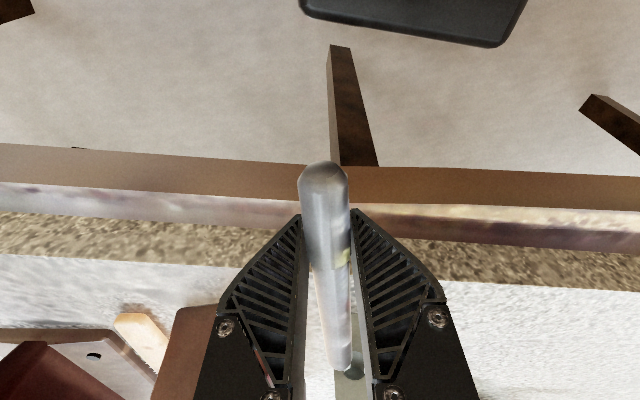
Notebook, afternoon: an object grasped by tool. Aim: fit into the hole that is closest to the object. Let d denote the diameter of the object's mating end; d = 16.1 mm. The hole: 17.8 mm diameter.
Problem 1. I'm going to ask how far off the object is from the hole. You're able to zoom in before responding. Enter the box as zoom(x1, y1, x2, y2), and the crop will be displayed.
zoom(280, 280, 400, 400)
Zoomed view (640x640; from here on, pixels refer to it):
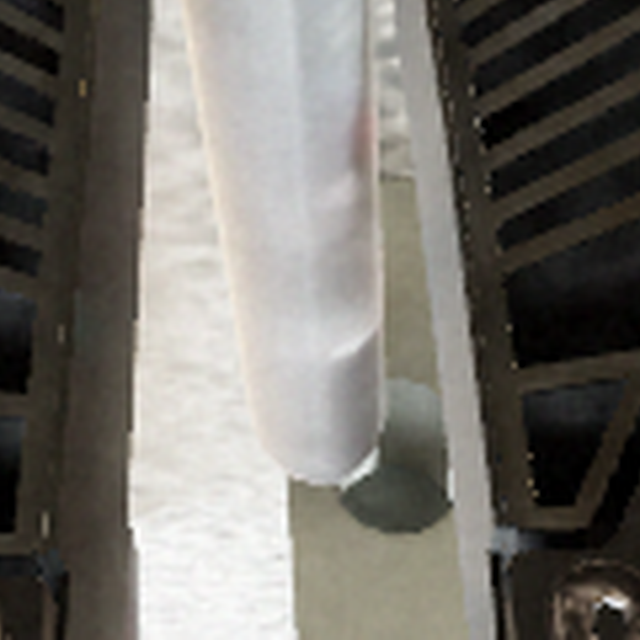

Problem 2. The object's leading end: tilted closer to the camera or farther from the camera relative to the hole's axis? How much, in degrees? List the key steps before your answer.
If it were straight, the object would be seen about 20° from end-on
It's seen about 24° from end-on
Its tail end leans 24 - 20 = 4° farther from the camera, so its leading end points closer to the camera
Answer: 4° closer

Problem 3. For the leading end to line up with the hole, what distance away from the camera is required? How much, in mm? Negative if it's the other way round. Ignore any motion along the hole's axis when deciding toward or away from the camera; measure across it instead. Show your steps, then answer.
Leading end at (319, 421), hole at (395, 453)
Gap along the axis ≈ 11.9 mm
Pushed straight in, it lands at (323, 458)
Its miss has a component of 1.5 px closer to the camera
Scale that way ≈ 8.79 px/mm
Offset = 1.5 / 8.79 = 0.2 mm
Answer: 0.2

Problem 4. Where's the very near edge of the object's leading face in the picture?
(323, 488)

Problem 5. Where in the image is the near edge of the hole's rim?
(402, 535)

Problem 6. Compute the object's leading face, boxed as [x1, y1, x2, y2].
[258, 359, 381, 487]

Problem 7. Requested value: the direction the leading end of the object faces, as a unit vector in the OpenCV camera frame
[0.09, 0.78, 0.62]
